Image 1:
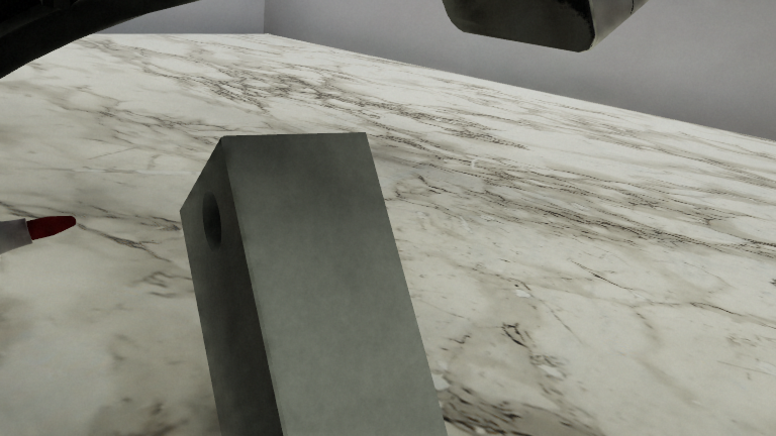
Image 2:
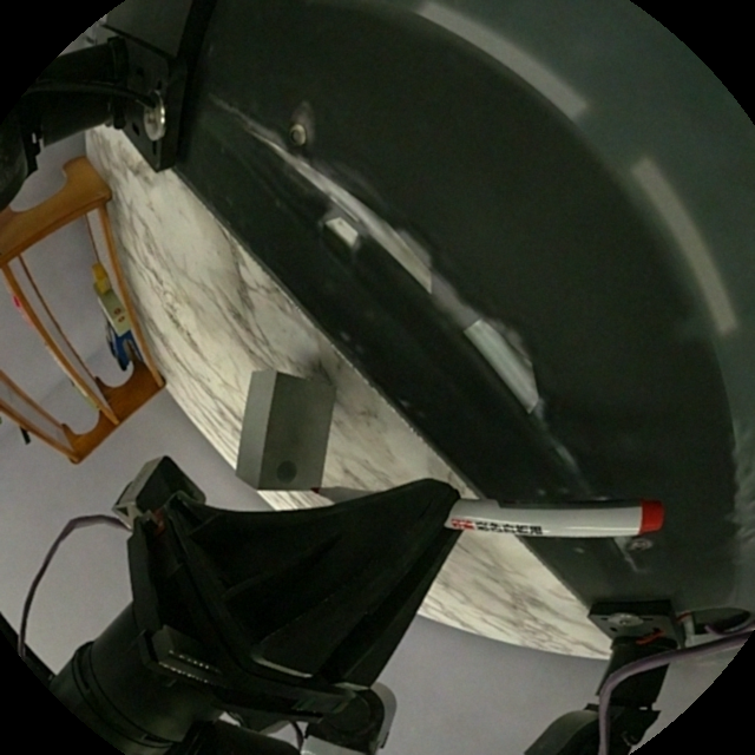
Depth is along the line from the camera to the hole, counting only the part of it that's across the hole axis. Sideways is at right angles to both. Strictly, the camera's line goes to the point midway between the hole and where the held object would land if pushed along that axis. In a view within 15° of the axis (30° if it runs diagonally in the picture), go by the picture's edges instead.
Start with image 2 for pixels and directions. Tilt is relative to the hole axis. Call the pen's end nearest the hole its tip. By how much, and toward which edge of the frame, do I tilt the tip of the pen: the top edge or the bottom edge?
9° toward the top edge
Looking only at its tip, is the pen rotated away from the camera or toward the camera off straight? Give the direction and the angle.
Toward the camera, 5°
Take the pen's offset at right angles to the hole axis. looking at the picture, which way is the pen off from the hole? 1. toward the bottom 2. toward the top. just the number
1
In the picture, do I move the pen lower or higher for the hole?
Move it higher in the picture.
